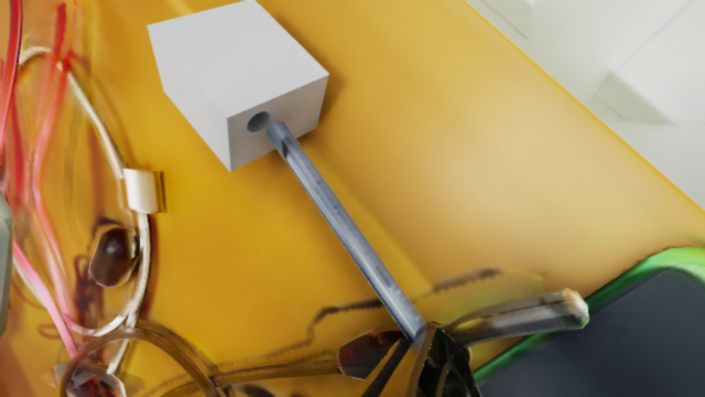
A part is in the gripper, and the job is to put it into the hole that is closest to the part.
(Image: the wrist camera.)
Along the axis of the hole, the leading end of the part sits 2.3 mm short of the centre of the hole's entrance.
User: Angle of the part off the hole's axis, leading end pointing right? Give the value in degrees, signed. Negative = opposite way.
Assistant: +6
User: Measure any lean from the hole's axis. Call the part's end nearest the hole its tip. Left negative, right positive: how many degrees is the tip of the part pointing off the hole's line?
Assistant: 6°
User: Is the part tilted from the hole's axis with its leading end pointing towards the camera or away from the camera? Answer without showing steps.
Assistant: towards
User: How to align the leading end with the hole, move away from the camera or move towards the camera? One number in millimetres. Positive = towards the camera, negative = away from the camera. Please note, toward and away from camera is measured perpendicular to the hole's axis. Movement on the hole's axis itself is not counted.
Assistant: +5.9
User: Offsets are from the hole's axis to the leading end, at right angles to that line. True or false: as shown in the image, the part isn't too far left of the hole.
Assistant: True
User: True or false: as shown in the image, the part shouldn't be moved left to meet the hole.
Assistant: False
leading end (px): (275, 128)
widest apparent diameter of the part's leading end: 21 px
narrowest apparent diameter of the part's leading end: 10 px
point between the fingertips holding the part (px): (427, 347)
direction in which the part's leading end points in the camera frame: [-0.57, -0.79, 0.21]
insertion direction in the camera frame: [-0.65, -0.72, 0.25]
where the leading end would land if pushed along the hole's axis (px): (271, 123)
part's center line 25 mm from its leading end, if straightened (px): (323, 181)
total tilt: 7 degrees
